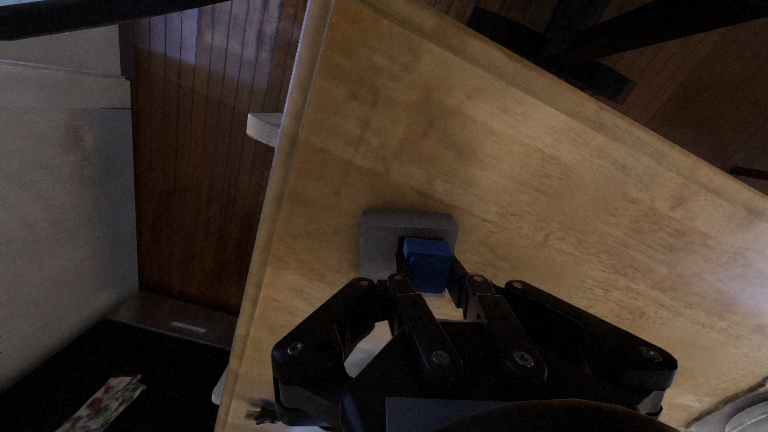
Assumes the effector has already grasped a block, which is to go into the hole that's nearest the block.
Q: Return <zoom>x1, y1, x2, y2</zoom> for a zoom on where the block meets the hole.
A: <zoom>360, 200, 460, 300</zoom>
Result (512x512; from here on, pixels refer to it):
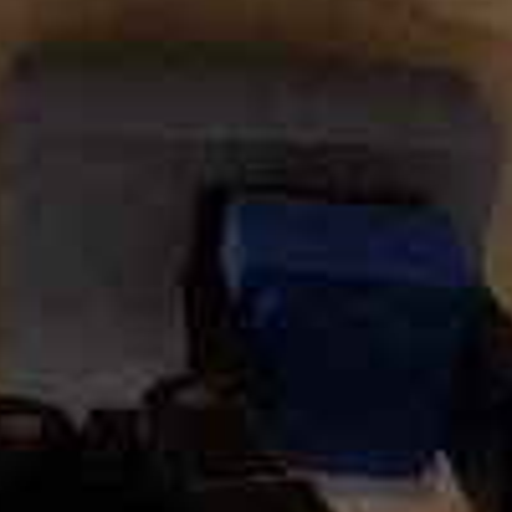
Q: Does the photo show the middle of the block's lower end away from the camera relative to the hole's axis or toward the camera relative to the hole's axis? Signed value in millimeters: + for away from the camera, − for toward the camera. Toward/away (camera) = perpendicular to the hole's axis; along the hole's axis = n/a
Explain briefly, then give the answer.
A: Leading end at (320, 293), hole at (300, 285)
Gap along the axis ≈ 5.9 mm
Pushed straight in, it lands at (314, 270)
Its miss has a component of 11.8 px toward the camera
Scale that way ≈ 5.38 px/mm
Offset = 11.8 / 5.38 = 2.2 mm
=> -2.2
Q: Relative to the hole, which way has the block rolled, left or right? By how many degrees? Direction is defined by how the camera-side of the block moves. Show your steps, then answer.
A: Across its leading end, its midline runs from (214, 283) to (424, 304)
Matched to the hole, that would run from (214, 289) to (426, 297)
So it's rolled about 4° right
=> right, 4 degrees
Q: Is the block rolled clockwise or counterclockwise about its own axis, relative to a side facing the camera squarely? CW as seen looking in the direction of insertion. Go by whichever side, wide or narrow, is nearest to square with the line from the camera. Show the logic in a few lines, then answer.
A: Across its leading end, its midline runs from (214, 283) to (424, 304)
Square to the camera, that would run from (216, 317) to (425, 269)
So it's rolled about 22° clockwise
=> clockwise
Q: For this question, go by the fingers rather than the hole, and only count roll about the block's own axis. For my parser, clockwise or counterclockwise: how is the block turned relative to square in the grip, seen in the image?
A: clockwise
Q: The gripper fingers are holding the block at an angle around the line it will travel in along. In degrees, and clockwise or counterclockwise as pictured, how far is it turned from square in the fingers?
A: 6 degrees, clockwise
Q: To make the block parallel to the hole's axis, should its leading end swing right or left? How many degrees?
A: right, 1 degree
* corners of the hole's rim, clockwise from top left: (200, 187), (424, 197), (392, 376), (185, 366)
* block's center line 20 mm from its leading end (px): (342, 379)
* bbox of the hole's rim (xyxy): [185, 187, 424, 376]
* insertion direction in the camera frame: [0.02, -0.43, 0.90]
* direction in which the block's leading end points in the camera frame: [0.01, -0.41, 0.91]
